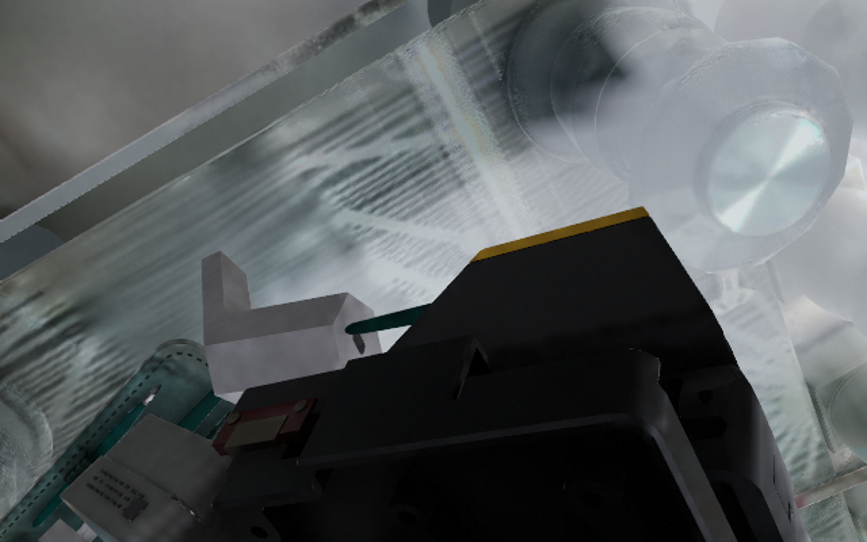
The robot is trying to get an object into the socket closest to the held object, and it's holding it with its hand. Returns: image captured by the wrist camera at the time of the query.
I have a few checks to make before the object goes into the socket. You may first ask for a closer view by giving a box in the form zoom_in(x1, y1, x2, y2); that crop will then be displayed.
zoom_in(290, 240, 450, 400)
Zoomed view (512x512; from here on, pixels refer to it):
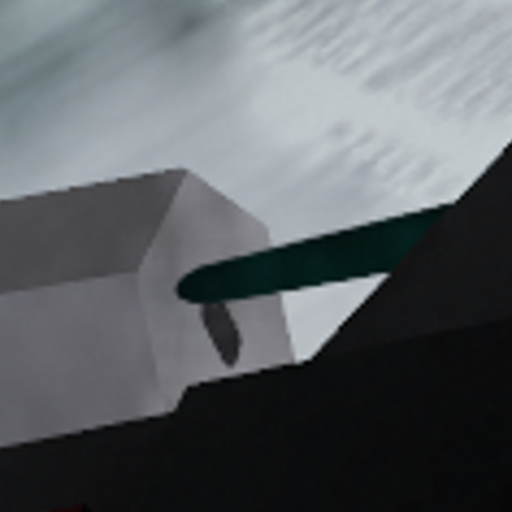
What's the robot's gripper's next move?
Swing the object's back end 2 degrees down in the image and 9 degrees away from the camera, pivoting on its leading end. Move the object 0.4 cm down in the image and 0.7 cm away from the camera. Then push it straight in.
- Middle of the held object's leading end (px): (182, 290)
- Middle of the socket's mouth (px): (221, 327)
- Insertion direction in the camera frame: [-0.90, 0.17, 0.40]
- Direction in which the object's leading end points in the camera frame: [-0.82, 0.21, 0.53]
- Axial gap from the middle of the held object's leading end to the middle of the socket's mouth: 0.1 cm
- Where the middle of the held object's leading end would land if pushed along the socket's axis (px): (172, 292)
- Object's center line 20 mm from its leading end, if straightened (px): (397, 255)
